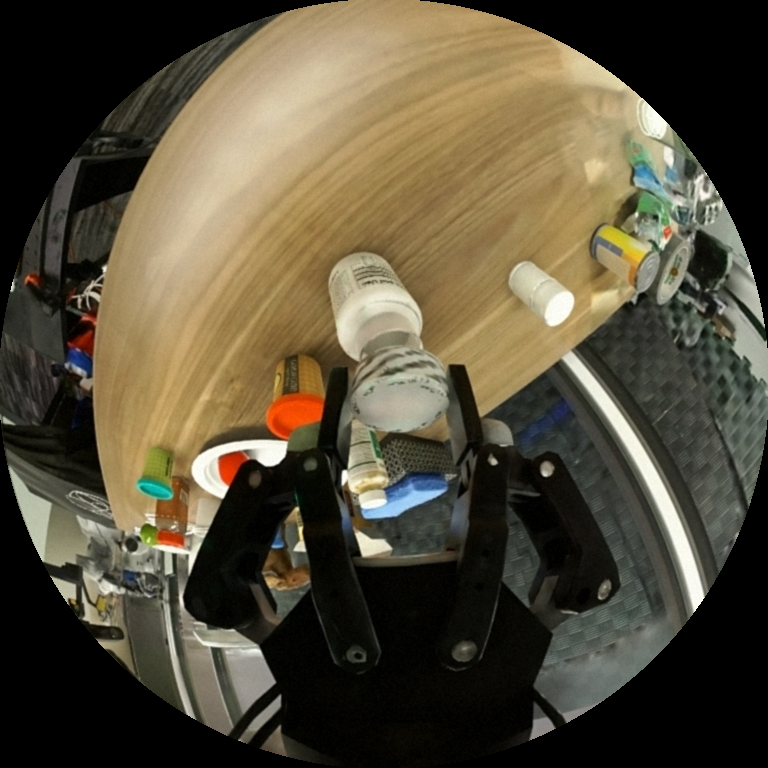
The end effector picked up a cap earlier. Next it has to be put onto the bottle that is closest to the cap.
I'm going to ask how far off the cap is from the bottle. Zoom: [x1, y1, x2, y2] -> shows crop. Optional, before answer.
[320, 290, 480, 450]
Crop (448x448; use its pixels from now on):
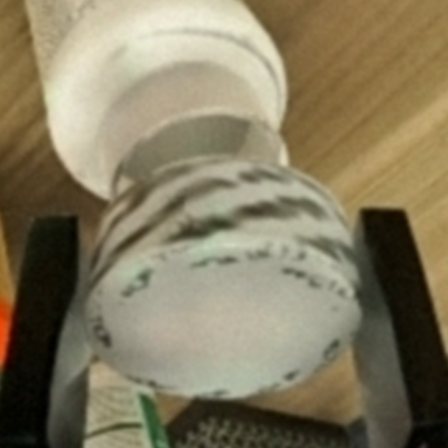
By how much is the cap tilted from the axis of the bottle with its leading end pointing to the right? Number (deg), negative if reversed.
14
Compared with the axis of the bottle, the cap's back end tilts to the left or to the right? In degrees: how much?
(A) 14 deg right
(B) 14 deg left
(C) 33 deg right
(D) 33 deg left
B
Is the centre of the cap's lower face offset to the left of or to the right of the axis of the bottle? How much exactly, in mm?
left, 0.3 mm
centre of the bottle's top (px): [200, 183]
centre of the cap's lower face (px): [222, 242]
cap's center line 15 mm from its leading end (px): [226, 321]
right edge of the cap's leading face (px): [345, 218]
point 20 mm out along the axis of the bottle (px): [236, 270]
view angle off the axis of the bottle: 44 deg
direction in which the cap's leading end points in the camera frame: [0.01, -0.76, 0.65]
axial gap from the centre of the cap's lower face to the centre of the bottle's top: 14.3 mm
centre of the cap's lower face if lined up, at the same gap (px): [225, 244]
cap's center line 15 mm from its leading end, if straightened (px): [252, 317]
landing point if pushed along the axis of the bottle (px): [198, 182]
